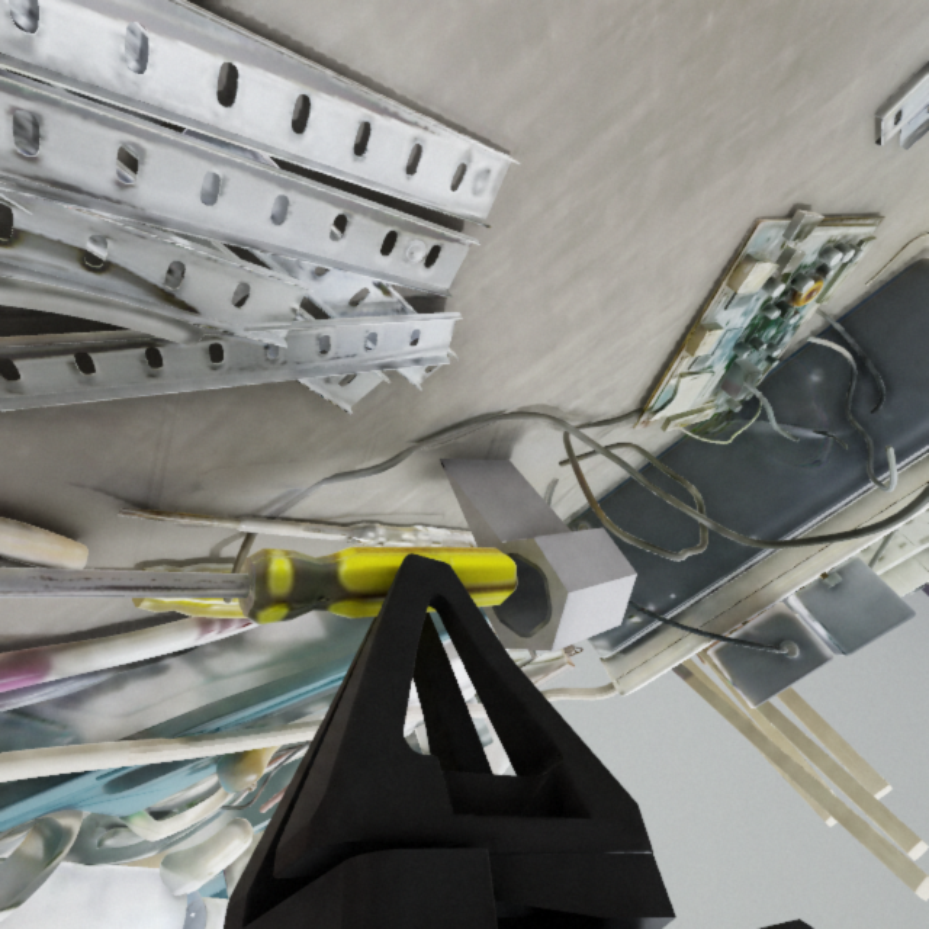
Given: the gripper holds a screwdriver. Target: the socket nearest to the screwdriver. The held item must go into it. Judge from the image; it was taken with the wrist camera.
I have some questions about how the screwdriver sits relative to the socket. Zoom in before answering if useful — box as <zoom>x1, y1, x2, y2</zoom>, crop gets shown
<zoom>310, 440, 610, 740</zoom>
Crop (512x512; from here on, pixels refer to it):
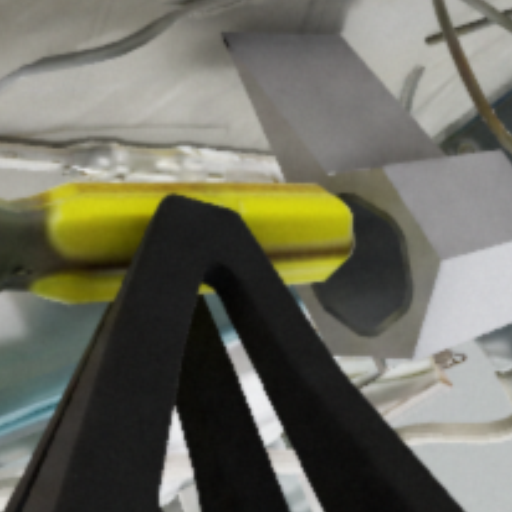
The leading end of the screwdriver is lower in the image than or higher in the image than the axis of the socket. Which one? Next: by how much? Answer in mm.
Higher, 7 mm
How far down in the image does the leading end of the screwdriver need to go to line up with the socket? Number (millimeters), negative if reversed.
7
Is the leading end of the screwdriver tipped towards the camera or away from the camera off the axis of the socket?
Towards
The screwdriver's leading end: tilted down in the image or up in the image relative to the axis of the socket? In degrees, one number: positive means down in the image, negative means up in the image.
7.8
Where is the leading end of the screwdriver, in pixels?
(336,232)
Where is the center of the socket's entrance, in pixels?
(355,263)
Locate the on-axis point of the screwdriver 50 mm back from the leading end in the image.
(121,236)
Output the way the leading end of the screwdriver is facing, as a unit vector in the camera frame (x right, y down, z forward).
[0.79, 0.12, 0.61]
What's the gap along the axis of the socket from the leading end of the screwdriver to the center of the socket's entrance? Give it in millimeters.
3 mm
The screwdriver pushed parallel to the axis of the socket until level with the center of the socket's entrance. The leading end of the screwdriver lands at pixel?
(347,230)
